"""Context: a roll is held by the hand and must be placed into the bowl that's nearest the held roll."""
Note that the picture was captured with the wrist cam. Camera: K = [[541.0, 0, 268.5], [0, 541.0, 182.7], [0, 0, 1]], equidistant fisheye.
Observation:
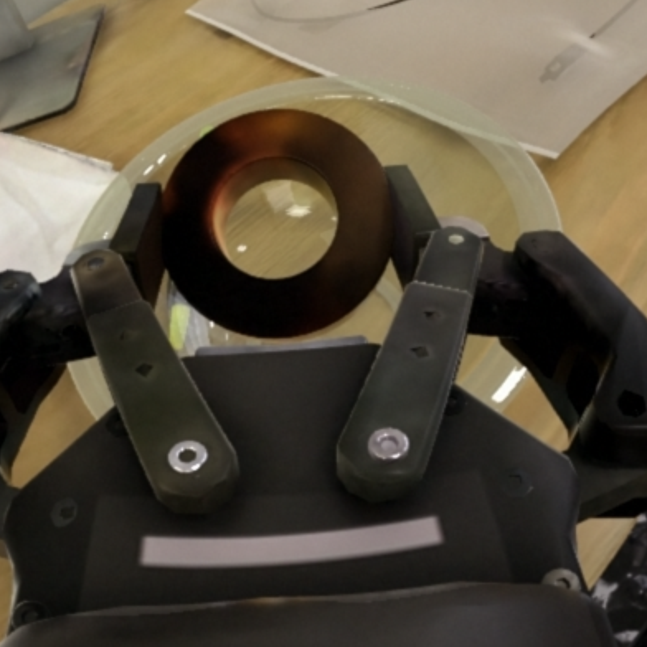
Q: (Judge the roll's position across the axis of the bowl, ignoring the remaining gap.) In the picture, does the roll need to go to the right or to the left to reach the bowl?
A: It needs to go to the right.
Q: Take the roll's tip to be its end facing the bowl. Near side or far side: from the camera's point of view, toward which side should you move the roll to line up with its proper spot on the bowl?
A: Far side
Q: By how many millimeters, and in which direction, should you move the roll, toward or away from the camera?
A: 11 mm away from the camera
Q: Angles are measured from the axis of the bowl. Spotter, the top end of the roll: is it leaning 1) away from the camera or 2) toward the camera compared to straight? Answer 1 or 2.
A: 2
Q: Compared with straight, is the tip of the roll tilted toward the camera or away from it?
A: The tip is tilted 25.0° away from the camera.
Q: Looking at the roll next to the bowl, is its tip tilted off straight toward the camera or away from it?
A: Its tip is tilted off away from the camera.
